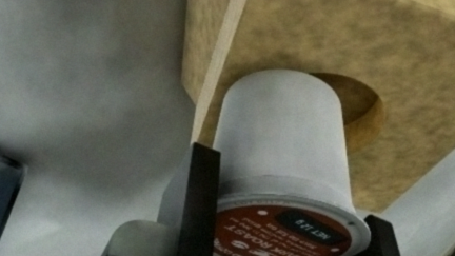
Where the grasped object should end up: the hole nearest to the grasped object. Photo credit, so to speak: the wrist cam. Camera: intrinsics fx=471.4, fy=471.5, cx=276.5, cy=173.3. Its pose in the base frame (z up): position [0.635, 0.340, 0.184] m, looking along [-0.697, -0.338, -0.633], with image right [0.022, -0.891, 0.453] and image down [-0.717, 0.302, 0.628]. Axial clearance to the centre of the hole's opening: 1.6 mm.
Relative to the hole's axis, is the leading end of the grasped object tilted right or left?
Right

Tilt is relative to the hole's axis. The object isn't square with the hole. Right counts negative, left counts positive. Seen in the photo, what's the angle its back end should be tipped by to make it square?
-2°

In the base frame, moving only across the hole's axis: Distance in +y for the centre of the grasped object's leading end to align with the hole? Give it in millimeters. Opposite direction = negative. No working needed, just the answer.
-11.0

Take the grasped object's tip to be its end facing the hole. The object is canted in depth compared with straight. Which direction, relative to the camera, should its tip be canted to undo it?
Away from the camera

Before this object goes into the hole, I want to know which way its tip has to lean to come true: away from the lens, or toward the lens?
Away from the lens

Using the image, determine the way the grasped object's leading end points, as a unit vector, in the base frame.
[0.25, -0.48, -0.84]

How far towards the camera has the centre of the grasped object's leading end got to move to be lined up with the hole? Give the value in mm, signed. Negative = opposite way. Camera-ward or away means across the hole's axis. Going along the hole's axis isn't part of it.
-8.5

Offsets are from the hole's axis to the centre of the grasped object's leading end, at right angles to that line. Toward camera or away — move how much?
8.5 mm away from the camera.

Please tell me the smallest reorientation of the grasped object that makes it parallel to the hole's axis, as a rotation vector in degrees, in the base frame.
[1, 2, -1]

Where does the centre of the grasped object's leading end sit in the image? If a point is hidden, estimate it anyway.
(282, 108)

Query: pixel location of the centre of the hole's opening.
(316, 121)

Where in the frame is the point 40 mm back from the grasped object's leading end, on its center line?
(275, 224)

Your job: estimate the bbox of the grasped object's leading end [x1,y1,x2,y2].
[223, 66, 341, 142]

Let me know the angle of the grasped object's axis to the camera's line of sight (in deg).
51°

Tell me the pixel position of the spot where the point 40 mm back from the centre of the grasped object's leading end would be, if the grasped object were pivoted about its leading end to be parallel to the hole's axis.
(278, 221)

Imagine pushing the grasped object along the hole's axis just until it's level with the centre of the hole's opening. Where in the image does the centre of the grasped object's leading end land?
(282, 105)
